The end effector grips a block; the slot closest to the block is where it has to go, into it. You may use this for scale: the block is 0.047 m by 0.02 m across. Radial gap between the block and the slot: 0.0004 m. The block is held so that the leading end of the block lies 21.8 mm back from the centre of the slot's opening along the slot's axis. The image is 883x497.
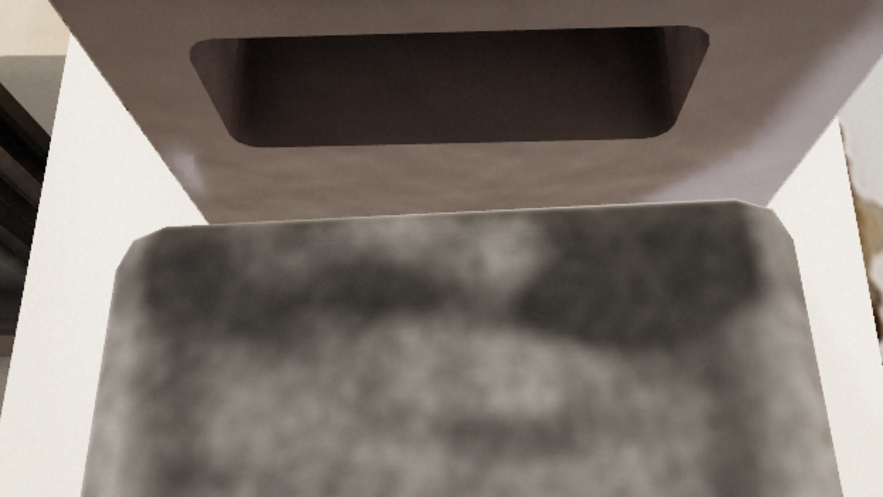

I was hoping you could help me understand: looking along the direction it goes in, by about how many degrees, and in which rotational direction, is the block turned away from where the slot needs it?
3° counterclockwise

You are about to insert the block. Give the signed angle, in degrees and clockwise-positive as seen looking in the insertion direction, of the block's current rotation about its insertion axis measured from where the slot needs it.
-3°

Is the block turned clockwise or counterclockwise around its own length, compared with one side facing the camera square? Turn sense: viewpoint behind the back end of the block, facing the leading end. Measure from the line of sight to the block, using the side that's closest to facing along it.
counterclockwise

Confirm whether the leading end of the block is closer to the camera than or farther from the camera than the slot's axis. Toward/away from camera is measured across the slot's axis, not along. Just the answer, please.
closer

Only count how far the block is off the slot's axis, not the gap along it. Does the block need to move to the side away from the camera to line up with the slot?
Yes

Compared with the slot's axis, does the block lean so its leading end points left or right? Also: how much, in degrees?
0 deg

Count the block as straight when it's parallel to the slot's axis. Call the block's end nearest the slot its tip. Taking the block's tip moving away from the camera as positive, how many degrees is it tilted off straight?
3°

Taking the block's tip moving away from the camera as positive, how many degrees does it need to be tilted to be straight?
-3°
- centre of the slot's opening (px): (448, 93)
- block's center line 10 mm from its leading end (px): (453, 381)
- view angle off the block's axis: 66 deg
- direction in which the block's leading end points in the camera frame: [0.00, -0.91, 0.41]
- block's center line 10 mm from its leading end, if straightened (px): (453, 383)
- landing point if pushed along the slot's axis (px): (448, 24)
